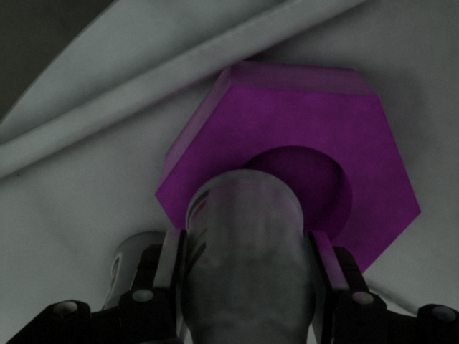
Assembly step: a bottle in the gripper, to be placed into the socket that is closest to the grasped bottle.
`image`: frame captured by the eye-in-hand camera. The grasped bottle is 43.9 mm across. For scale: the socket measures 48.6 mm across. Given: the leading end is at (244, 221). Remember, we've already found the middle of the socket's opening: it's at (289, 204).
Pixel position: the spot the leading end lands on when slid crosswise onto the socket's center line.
(290, 211)
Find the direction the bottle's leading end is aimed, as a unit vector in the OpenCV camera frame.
[0.00, -0.39, 0.92]
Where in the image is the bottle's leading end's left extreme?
(187, 228)
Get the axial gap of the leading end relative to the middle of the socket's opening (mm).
5.9 mm
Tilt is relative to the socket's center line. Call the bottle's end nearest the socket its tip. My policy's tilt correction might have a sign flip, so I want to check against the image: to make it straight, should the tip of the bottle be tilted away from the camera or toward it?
The tip should be tilted toward the camera.
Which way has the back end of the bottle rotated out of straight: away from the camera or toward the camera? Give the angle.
Toward the camera, 2°
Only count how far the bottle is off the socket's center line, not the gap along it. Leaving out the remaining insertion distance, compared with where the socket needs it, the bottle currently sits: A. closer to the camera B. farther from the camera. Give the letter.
B
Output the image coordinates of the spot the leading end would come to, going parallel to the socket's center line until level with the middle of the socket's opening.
(243, 213)
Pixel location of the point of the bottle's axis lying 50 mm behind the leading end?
(248, 304)
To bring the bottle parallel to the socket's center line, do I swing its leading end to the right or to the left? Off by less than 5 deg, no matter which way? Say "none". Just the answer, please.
none
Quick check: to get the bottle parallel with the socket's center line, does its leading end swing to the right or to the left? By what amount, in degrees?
0 deg
